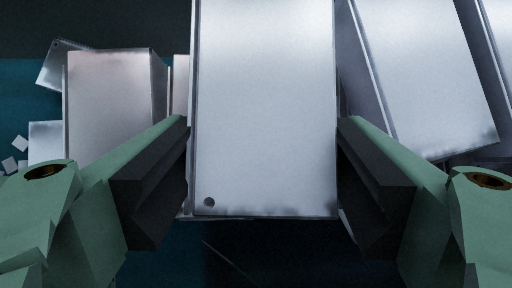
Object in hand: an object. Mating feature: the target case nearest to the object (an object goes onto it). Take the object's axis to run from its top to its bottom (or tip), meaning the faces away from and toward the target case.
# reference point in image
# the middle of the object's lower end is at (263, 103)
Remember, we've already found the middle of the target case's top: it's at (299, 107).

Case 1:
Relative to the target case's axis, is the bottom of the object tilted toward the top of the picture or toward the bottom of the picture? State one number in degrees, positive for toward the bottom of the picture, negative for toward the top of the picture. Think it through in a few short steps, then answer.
Bottom at (263, 103)
30 mm back along its center line: (261, 82)
If it were straight, that would be at (268, 83)
The difference has a component of 1.7 px toward the top of the picture
At about 2.67 px/mm, that's 1.7 / 2.67 = 0.6 mm
Its top leans asin(0.6 / 30) = 1° that way, so its bottom points toward the bottom of the picture
Answer: +1

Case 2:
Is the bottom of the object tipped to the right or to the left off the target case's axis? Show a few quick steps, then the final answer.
Bottom at (263, 103)
30 mm back along its center line: (261, 82)
If it were straight, that would be at (268, 83)
The difference has a component of 6.7 px to the left
At about 2.73 px/mm, that's 6.7 / 2.73 = 2.5 mm
Its top leans asin(2.5 / 30) = 5° that way, so its bottom points to the right
Answer: Right

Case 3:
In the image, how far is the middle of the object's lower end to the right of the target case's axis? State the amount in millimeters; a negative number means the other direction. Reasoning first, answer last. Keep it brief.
Bottom at (263, 103), target case at (299, 107)
Gap along the axis ≈ 29.5 mm
Pushed straight on, it lands at (260, 115)
Its miss has a component of 39.2 px to the left
Scale that way ≈ 1.63 px/mm
Offset = 39.2 / 1.63 = 24.0 mm
Answer: -24.0

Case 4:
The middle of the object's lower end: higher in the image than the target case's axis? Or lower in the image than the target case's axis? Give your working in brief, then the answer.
Bottom at (263, 103), target case at (299, 107)
Gap along the axis ≈ 29.5 mm
Pushed straight on, it lands at (260, 115)
Its miss has a component of 7.5 px toward the bottom of the picture
Scale that way ≈ 1.61 px/mm
Offset = 7.5 / 1.61 = 4.7 mm
Answer: Lower

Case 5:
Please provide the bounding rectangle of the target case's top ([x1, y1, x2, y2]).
[258, 29, 341, 190]

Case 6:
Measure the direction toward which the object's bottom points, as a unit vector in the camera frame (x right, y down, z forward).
[0.06, 0.09, 0.99]

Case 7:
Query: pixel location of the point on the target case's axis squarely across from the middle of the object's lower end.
(312, 94)
